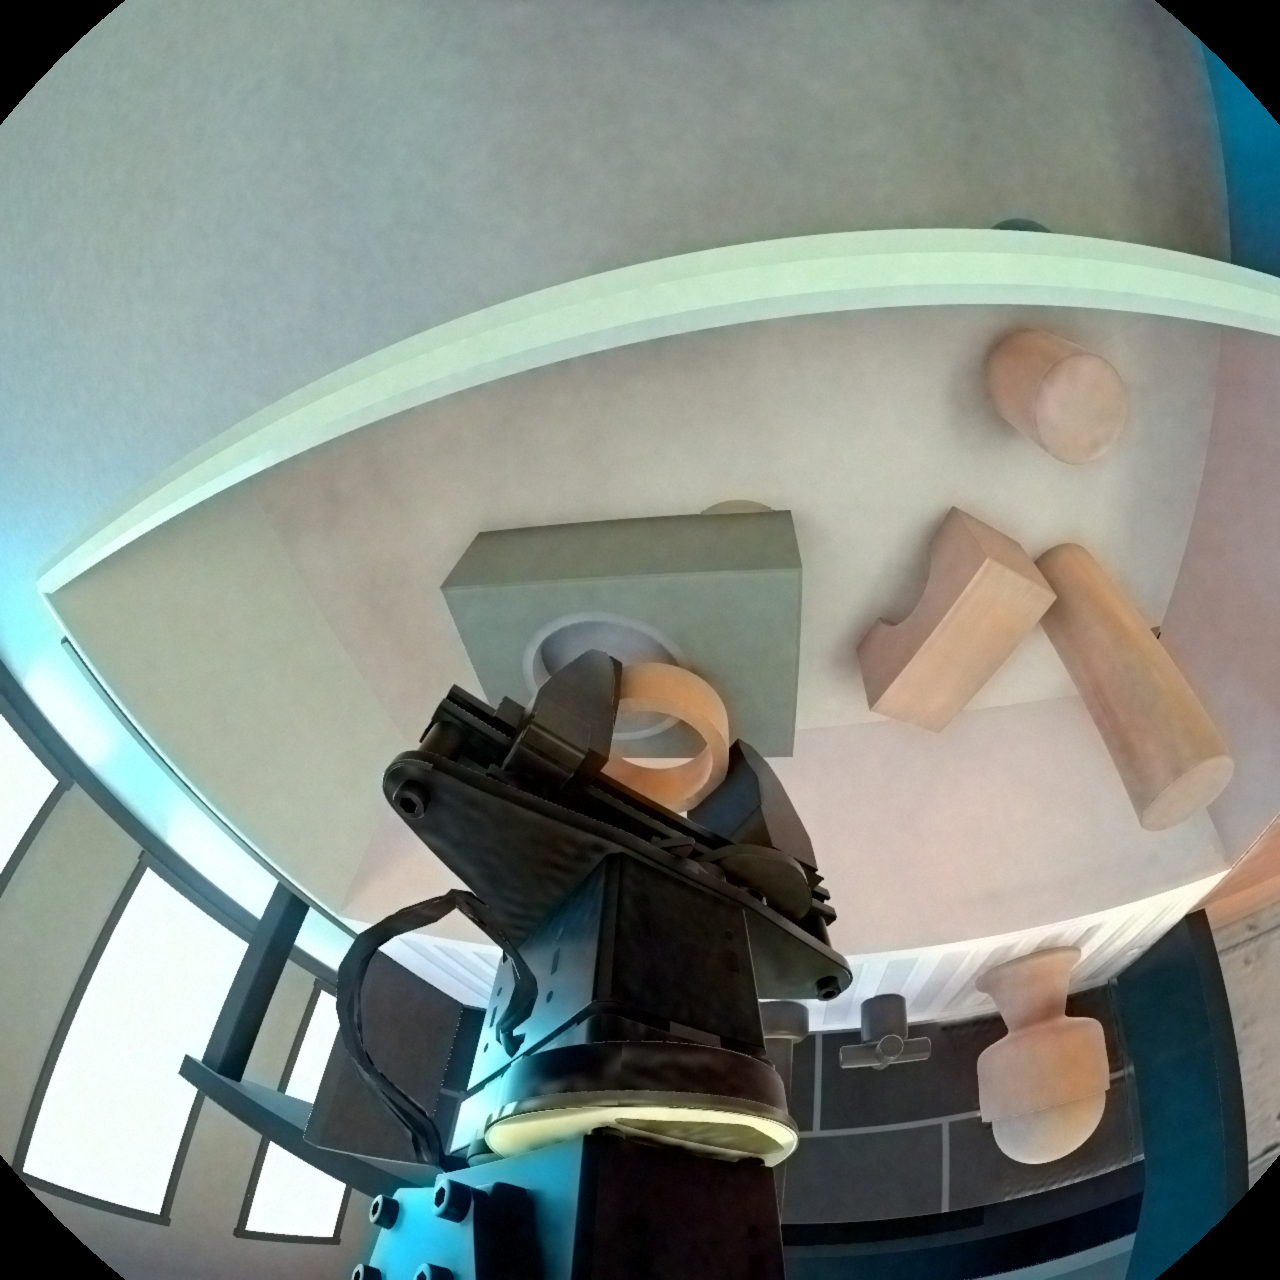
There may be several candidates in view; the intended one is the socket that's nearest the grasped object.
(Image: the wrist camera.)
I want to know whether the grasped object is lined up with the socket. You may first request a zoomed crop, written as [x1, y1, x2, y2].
[500, 470, 920, 890]
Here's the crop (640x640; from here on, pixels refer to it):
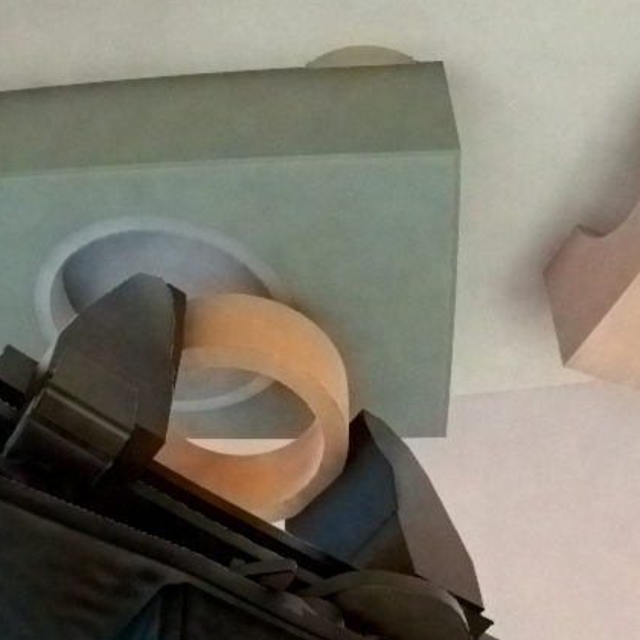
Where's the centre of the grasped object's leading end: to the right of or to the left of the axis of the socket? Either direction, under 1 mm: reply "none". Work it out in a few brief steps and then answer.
Leading end at [235, 388], socket at [163, 323]
Gap along the axis ≈ 11.6 mm
Pushed straight in, it lands at [242, 344]
Its miss has a component of 82.0 px right
Scale that way ≈ 5.25 px/mm
Offset = 82.0 / 5.25 = 15.6 mm
Final answer: right
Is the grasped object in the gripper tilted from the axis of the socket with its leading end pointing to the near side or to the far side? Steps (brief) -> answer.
Leading end at [235, 388]
10 mm back along its center line: [230, 423]
If it were straight, that would be at [229, 431]
The difference has a component of 6.8 px to the near side
At about 3.62 px/mm, that's 6.8 / 3.62 = 1.9 mm
Its rear end leans asin(1.9 / 10) = 11° that way, so its leading end points to the far side
Final answer: far side
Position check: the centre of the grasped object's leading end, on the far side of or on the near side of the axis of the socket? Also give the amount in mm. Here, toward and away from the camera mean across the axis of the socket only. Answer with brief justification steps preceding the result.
Leading end at [235, 388], socket at [163, 323]
Gap along the axis ≈ 11.6 mm
Pushed straight in, it lands at [242, 344]
Its miss has a component of 4.9 px to the far side
Scale that way ≈ 3.69 px/mm
Offset = 4.9 / 3.69 = 1.3 mm
Final answer: 1.3 mm to the far side
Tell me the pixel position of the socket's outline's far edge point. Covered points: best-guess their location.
[151, 397]
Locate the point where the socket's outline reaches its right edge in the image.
[278, 346]
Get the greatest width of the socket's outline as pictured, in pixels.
234
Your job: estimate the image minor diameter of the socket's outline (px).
165
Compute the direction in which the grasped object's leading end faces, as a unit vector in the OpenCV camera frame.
[0.11, -0.48, 0.87]
